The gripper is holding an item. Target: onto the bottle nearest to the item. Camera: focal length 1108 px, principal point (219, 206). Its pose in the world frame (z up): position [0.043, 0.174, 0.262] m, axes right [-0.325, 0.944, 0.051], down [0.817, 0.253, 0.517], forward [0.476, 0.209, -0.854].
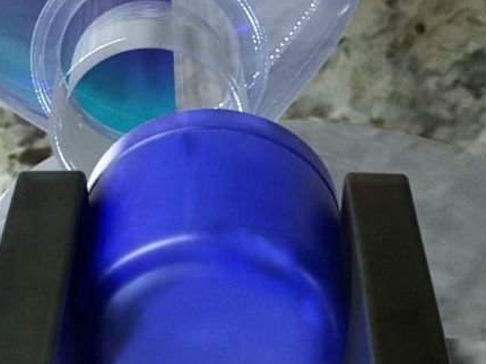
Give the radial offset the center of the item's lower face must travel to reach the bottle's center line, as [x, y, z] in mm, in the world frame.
[-4.5, -9.1, 0.0]

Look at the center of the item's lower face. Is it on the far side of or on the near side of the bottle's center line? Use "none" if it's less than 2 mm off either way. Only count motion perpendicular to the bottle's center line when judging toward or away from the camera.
Far side

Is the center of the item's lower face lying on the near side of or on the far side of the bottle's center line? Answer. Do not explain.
Far side

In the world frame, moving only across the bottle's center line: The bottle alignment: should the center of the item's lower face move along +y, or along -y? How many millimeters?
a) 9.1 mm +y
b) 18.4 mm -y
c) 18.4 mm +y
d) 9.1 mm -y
d

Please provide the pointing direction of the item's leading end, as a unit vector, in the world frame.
[-0.10, 0.02, -0.99]

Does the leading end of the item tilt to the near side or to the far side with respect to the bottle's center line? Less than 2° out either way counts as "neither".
Near side

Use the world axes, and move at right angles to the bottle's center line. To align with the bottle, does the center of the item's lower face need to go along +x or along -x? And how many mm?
-x, 4.5 mm

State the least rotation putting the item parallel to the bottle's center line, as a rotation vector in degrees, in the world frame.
[-1, -6, 0]

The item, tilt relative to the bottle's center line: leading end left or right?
Right

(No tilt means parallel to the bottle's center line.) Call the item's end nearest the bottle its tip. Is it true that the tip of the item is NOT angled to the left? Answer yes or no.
yes
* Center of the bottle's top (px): (150, 128)
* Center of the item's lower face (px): (211, 216)
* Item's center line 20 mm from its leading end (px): (209, 328)
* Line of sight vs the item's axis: 37°
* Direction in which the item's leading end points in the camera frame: [0.00, -0.59, 0.81]
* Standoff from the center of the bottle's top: 9.5 mm
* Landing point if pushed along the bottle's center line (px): (208, 177)
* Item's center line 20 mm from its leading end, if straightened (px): (219, 315)
